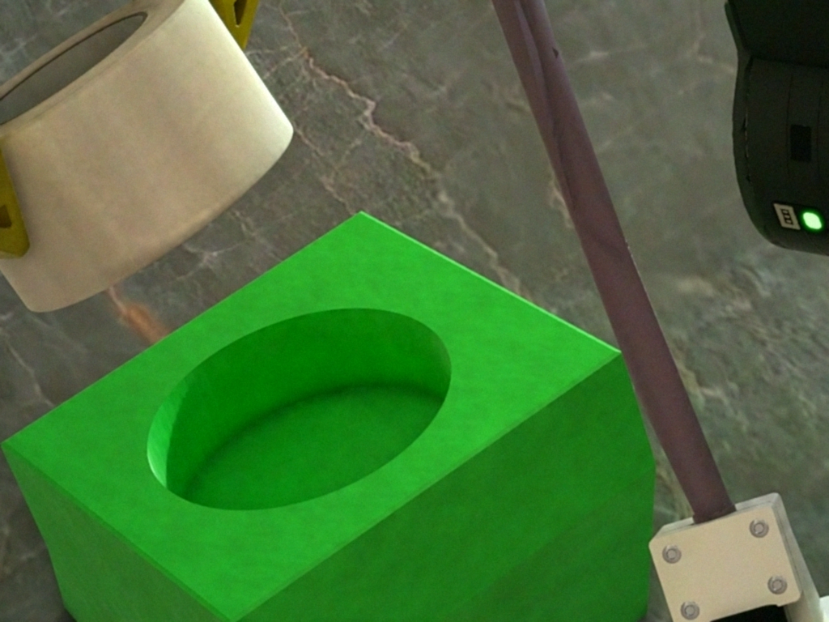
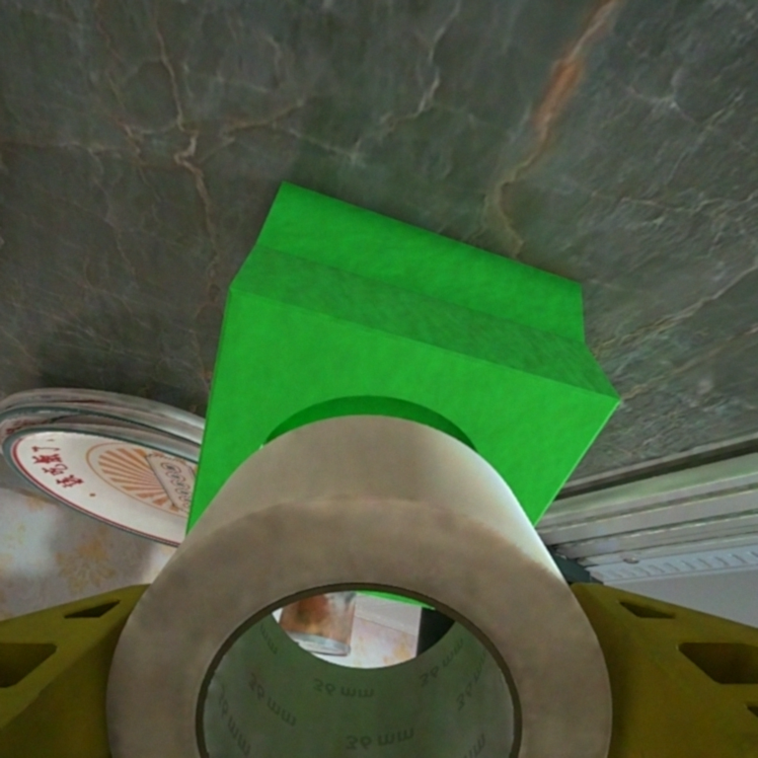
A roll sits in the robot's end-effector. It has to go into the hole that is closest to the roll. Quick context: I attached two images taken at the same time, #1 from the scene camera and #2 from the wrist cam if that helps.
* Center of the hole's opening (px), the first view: x=298, y=405
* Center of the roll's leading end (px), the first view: x=160, y=216
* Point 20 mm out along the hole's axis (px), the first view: x=269, y=330
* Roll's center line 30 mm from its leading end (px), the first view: x=77, y=98
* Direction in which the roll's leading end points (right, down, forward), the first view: [0.53, 0.80, 0.28]
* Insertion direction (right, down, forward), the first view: [0.27, 0.79, 0.55]
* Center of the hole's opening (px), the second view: x=368, y=491
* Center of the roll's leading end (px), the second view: x=366, y=576
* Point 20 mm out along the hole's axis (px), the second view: x=366, y=546
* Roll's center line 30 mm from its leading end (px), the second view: x=360, y=693
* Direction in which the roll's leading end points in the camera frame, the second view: [0.00, -0.19, 0.98]
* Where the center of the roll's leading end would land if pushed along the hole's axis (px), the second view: x=371, y=434
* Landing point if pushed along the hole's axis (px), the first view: x=227, y=385

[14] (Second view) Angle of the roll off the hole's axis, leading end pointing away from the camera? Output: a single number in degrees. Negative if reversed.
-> 21

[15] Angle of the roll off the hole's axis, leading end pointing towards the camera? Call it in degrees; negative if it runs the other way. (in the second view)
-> -21

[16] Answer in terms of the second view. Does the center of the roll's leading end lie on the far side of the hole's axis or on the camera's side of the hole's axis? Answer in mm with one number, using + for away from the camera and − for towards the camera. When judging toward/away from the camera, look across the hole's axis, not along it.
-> -21.0

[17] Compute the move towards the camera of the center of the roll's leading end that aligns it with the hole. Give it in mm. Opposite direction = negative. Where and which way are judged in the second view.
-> -21.0

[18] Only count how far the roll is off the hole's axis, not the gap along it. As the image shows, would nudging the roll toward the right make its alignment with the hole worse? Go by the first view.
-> No

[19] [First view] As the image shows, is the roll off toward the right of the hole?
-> No

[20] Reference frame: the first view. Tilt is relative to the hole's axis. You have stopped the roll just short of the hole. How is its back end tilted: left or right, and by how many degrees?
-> Left, 13°

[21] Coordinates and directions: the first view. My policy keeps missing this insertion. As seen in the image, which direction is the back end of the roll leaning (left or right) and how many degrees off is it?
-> Left, 13 degrees
